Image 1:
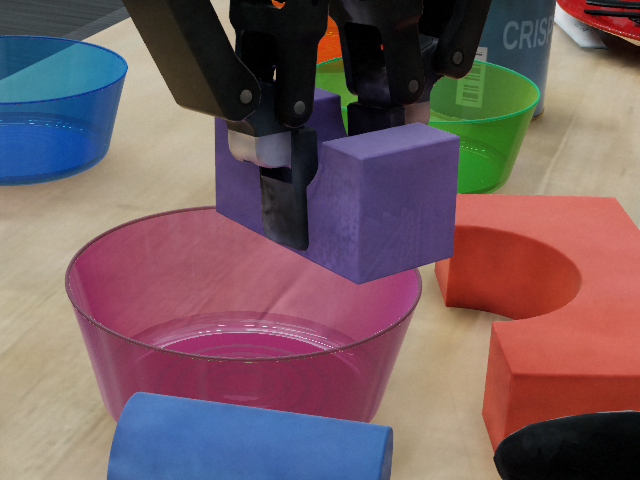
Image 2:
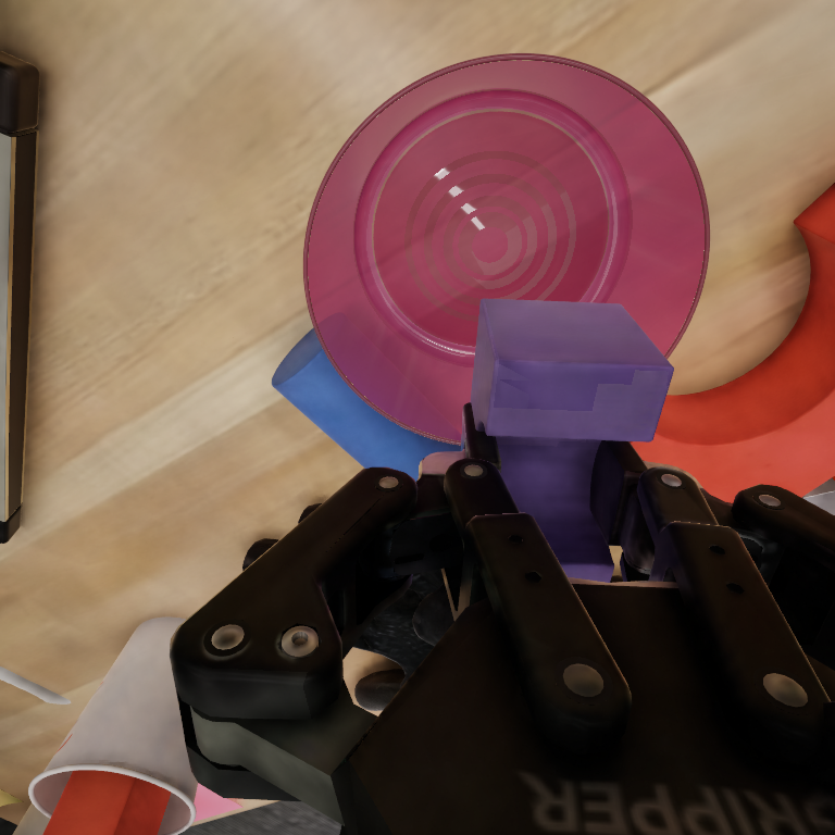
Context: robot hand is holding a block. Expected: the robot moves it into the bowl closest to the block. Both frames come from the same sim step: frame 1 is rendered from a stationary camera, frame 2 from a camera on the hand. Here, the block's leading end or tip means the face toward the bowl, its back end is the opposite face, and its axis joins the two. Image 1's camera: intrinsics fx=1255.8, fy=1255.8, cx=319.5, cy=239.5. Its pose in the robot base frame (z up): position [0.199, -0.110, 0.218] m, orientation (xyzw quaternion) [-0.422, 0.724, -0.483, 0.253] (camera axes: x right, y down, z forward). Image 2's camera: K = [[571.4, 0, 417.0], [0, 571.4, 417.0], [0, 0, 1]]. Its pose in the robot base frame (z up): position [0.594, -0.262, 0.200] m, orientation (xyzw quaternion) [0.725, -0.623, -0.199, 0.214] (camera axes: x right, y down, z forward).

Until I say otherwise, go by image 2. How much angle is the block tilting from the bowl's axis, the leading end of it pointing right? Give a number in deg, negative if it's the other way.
-1.3

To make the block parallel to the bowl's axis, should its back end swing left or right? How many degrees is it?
1.3° left

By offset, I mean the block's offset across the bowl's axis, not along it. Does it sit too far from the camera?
Yes.

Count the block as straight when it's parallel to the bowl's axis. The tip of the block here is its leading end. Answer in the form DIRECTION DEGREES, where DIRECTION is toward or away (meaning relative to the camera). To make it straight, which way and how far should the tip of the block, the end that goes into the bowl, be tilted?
toward 2.6

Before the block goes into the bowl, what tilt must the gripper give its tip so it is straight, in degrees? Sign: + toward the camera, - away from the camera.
+2.6°
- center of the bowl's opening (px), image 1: (245, 272)
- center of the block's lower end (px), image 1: (329, 234)
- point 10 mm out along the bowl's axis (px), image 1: (245, 245)
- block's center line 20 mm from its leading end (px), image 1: (330, 174)
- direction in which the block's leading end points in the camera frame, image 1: [-0.02, 0.93, 0.37]
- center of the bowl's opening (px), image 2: (501, 289)
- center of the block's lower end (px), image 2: (530, 421)
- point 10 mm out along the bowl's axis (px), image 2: (505, 302)
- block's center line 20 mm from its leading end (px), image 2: (542, 461)
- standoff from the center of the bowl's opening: 23.5 mm
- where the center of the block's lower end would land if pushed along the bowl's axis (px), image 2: (520, 381)
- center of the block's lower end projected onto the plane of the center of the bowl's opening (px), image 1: (325, 301)
